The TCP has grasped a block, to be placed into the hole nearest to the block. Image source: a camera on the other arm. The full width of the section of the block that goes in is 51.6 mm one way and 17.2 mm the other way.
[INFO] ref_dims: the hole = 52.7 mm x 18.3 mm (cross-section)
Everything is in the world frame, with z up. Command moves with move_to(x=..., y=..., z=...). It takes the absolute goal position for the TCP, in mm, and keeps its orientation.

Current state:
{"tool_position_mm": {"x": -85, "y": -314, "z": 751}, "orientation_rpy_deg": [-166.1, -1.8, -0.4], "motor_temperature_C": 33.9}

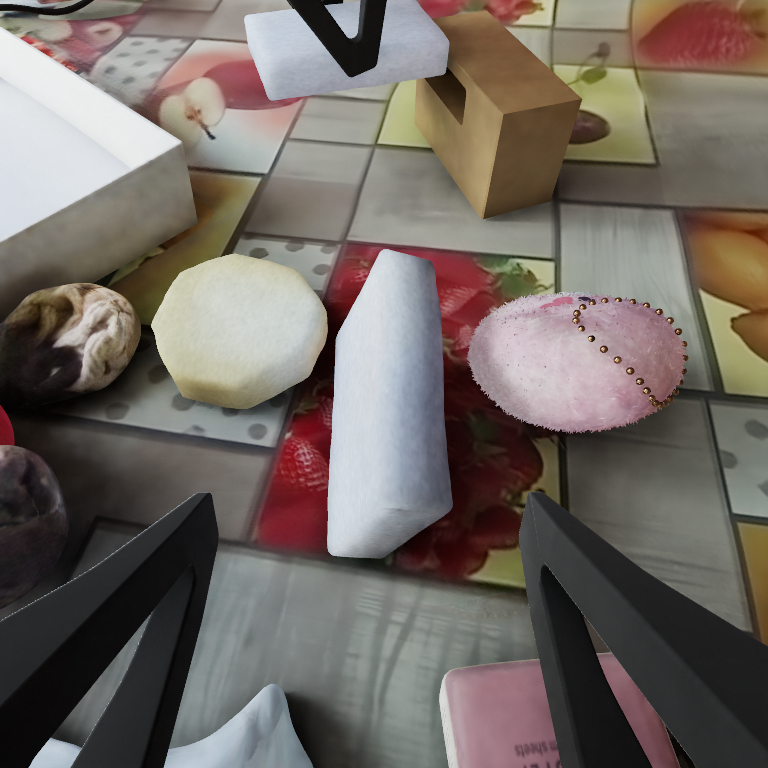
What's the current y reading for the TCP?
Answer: -314

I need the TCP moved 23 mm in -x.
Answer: move_to(x=-108, y=-314, z=751)
